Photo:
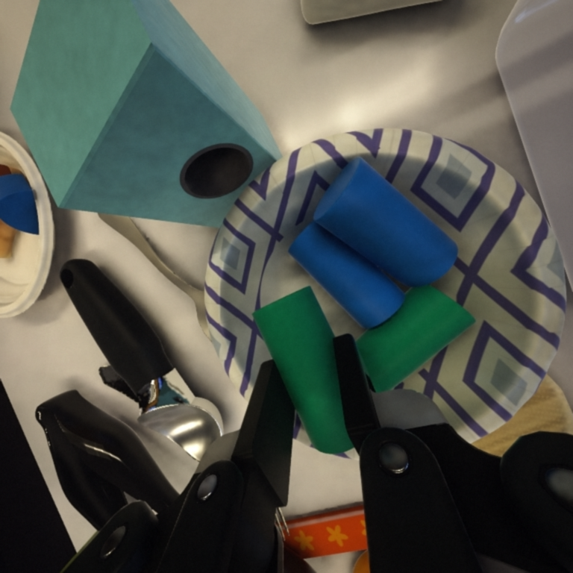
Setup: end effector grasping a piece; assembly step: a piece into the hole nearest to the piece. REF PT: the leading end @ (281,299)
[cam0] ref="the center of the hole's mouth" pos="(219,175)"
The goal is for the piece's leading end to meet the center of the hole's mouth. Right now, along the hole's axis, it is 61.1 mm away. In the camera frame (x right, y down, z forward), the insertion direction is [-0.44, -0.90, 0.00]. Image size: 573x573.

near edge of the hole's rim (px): (207,151)
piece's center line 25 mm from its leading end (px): (305,351)
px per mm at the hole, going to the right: 2.3
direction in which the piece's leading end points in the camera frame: [-0.43, -0.90, 0.07]
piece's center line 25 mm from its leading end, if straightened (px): (305,350)
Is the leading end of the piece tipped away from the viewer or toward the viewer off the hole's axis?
away
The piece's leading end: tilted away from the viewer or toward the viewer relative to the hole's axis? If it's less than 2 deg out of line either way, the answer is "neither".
away
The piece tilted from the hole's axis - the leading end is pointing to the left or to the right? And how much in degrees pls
0.7 deg right
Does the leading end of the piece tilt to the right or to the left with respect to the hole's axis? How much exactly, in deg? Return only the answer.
0.7 deg right
